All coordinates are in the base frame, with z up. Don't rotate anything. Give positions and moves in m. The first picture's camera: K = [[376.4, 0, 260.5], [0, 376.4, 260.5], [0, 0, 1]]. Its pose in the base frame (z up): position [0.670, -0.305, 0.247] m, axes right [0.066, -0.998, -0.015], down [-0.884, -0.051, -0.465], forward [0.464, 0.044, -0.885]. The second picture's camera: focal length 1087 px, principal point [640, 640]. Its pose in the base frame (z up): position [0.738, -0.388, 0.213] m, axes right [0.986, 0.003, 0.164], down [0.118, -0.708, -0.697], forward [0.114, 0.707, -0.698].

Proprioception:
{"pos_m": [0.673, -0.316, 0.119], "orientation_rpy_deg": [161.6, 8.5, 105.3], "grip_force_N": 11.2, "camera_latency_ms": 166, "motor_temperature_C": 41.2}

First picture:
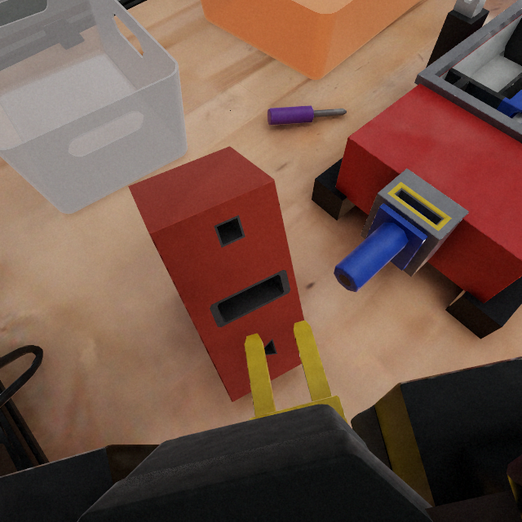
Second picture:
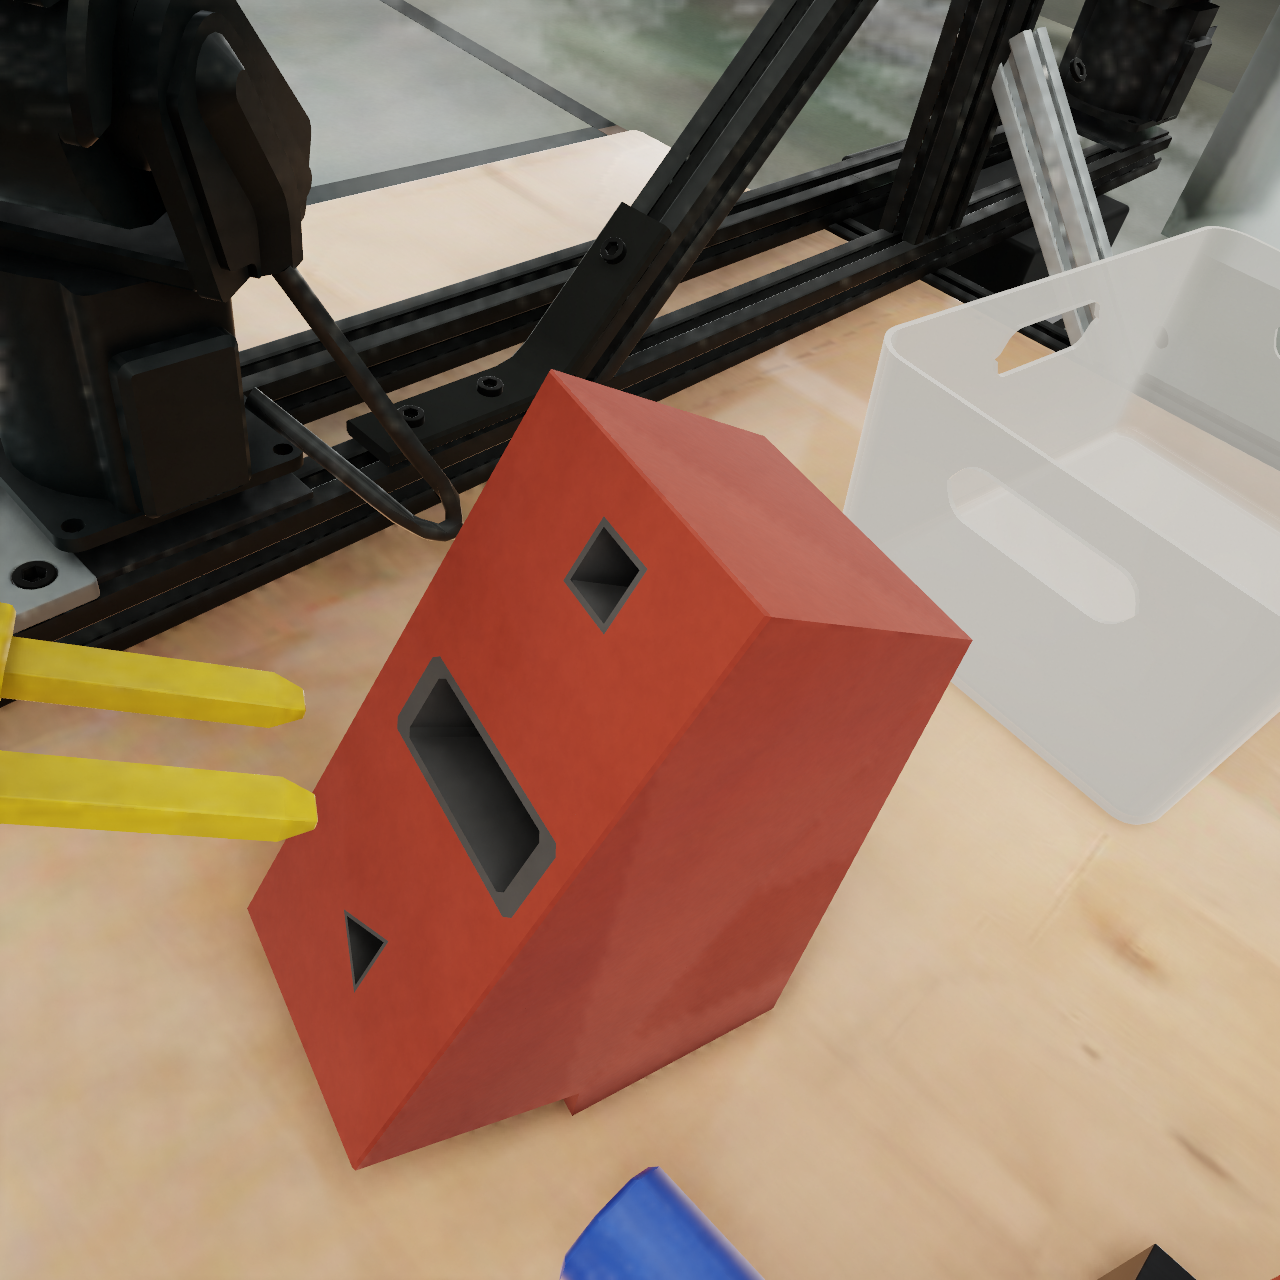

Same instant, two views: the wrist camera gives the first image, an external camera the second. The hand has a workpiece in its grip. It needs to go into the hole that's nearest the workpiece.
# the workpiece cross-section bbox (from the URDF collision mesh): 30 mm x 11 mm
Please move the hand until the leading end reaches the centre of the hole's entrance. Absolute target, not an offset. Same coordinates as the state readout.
[0.692, -0.305, 0.102]
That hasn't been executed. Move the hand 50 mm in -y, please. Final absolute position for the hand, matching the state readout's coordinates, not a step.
[0.673, -0.366, 0.119]
